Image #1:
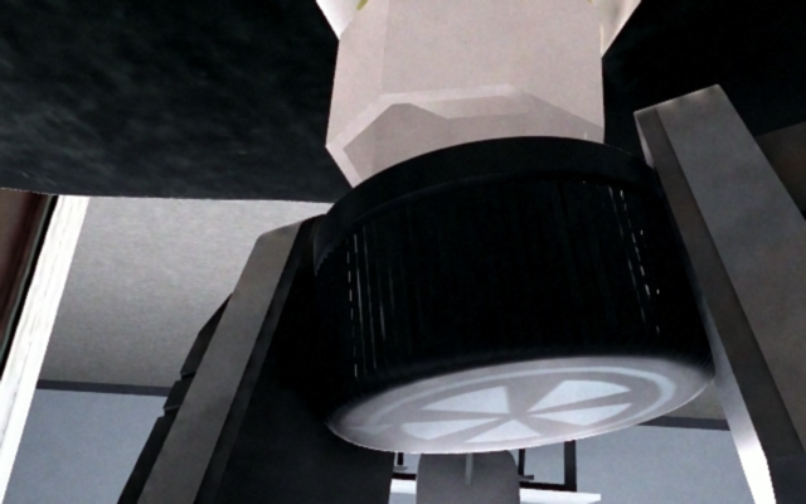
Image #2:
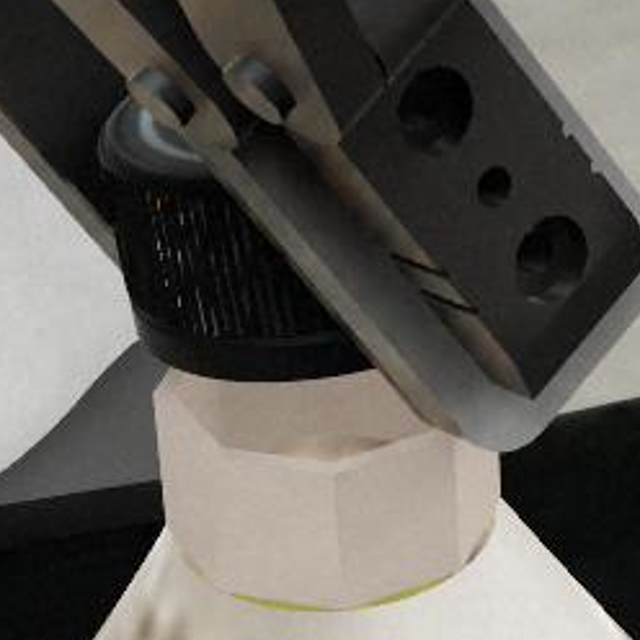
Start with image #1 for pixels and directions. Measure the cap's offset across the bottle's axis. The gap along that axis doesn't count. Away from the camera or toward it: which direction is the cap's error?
Away from the camera.
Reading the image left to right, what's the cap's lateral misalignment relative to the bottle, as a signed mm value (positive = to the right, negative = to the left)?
+2.1 mm
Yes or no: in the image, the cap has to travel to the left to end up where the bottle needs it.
Yes
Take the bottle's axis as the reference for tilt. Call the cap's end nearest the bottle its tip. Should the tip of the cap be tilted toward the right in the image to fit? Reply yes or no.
yes
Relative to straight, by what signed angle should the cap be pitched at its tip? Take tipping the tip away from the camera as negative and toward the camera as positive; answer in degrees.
+5°
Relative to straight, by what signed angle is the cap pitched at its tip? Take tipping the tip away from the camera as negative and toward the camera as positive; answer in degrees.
-5°
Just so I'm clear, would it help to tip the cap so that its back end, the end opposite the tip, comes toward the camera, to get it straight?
No
